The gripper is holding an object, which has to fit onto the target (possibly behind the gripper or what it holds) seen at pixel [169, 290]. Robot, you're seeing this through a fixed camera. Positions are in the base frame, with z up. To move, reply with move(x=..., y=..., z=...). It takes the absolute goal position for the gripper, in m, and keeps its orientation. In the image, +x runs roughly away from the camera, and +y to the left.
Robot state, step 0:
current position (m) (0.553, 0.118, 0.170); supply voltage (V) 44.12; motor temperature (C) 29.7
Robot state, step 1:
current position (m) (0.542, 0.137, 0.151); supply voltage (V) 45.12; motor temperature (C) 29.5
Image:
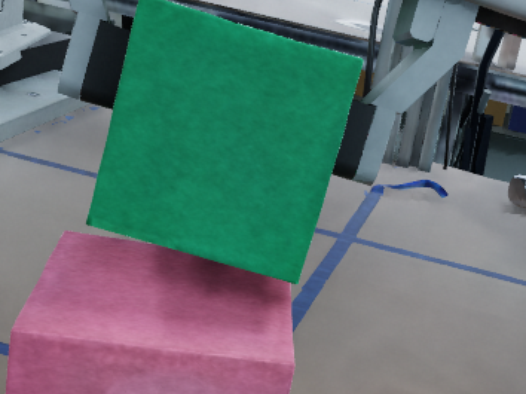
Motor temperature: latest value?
29.5 C
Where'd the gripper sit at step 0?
(0.553, 0.118, 0.170)
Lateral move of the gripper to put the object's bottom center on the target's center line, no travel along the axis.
move(x=0.532, y=0.141, z=0.151)
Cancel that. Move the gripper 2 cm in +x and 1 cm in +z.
move(x=0.562, y=0.137, z=0.161)
